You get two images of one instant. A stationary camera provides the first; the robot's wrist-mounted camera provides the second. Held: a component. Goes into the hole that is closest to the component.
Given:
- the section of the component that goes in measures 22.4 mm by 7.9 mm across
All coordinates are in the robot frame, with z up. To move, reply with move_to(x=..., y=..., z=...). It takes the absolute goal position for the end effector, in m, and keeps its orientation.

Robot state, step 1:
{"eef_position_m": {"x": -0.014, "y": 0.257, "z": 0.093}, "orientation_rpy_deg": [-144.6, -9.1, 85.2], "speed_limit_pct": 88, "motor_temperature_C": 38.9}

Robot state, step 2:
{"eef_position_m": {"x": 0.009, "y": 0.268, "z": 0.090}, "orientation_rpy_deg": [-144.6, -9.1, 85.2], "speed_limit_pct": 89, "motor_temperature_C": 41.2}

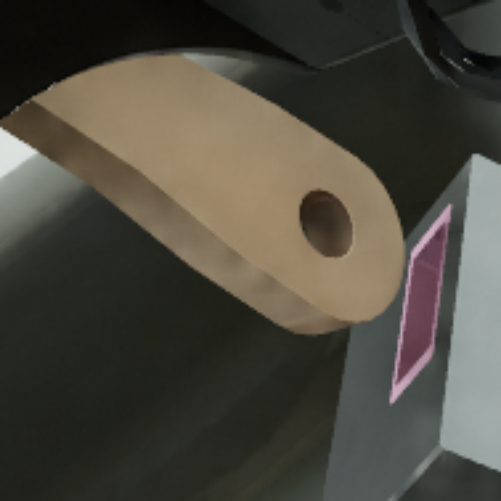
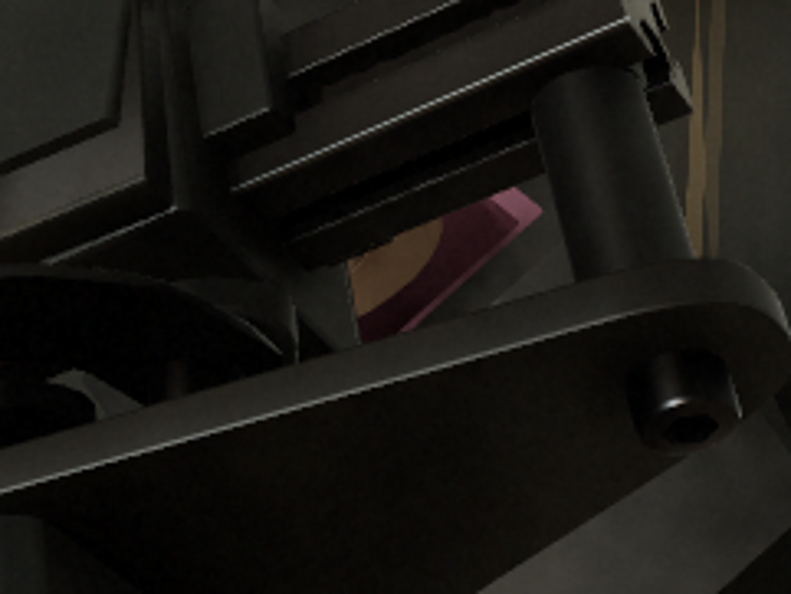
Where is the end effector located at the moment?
{"x": 0.009, "y": 0.268, "z": 0.090}
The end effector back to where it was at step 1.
move_to(x=-0.014, y=0.257, z=0.093)
